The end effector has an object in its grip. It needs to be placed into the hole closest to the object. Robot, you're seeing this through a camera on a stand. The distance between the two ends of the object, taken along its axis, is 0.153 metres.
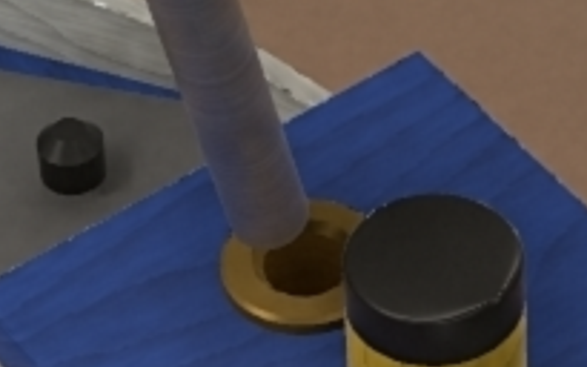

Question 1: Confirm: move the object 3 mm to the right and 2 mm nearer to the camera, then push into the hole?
Not yet. Tilt the object's upper end 8° to the right and 14° further from the camera, pivoting on its bottom. Then make that move, and push it straight in.
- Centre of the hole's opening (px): (305, 257)
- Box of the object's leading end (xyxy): [235, 190, 309, 255]
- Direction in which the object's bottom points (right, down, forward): [0.16, 0.44, 0.88]
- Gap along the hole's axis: 3 mm
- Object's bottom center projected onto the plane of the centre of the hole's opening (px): (273, 246)
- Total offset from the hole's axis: 4 mm
